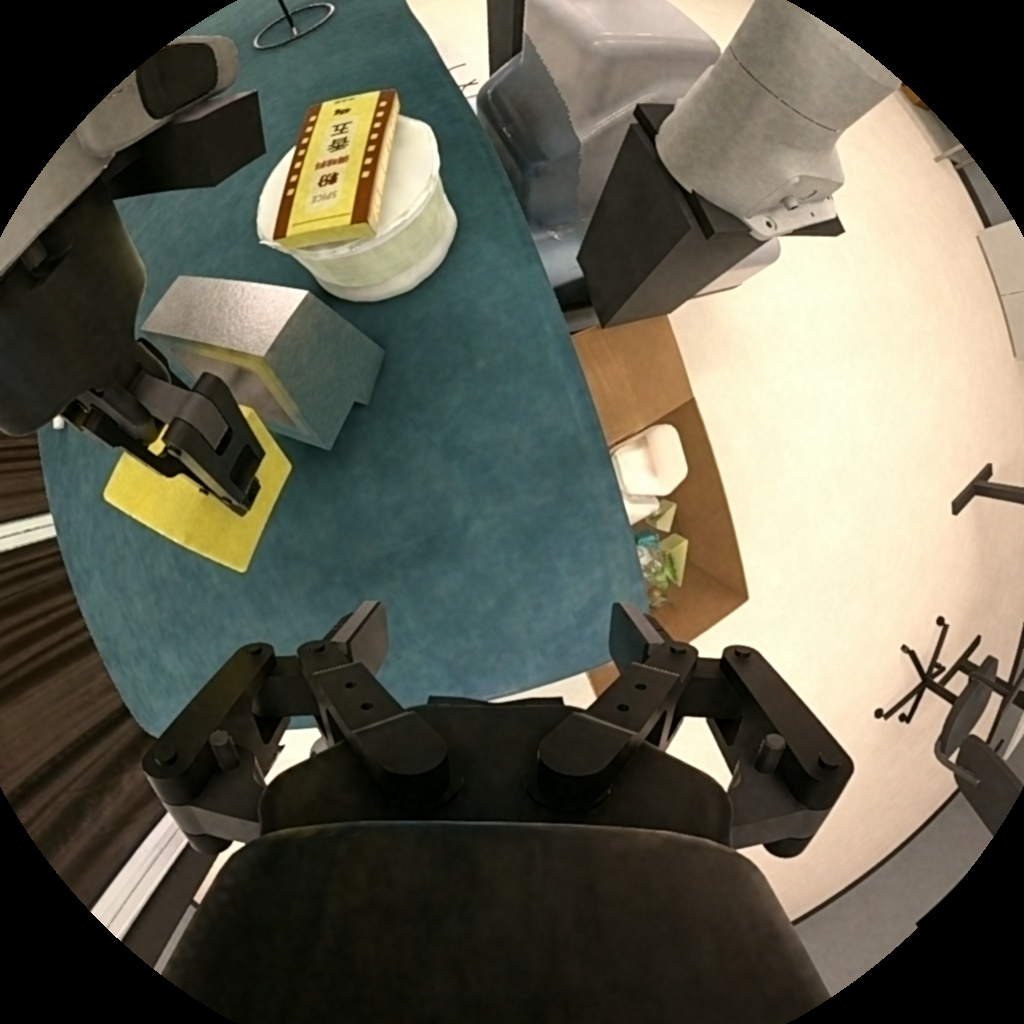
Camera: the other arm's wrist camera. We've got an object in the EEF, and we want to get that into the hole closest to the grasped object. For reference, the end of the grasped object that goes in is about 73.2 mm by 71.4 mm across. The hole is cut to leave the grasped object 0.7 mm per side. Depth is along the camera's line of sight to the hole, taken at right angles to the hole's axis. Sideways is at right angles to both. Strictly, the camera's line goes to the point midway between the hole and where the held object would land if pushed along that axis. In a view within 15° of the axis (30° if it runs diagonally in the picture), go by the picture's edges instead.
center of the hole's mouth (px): (233, 388)
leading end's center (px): (231, 424)
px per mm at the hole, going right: 1.5
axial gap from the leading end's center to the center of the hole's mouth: 20.1 mm
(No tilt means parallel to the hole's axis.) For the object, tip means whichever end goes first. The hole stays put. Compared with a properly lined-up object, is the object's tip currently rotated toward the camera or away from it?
The tip is rotated 4° away from the camera.
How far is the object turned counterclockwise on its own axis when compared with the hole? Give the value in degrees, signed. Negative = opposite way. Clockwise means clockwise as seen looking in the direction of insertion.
-1
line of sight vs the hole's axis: 75°
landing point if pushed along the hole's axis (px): (247, 394)
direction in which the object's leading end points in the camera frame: [0.29, -0.89, 0.35]
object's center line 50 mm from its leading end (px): (190, 500)
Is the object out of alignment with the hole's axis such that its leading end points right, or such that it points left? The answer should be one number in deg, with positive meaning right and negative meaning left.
4
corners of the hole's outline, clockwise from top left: (166, 346), (253, 368), (300, 429), (221, 403)
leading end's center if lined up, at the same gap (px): (217, 418)
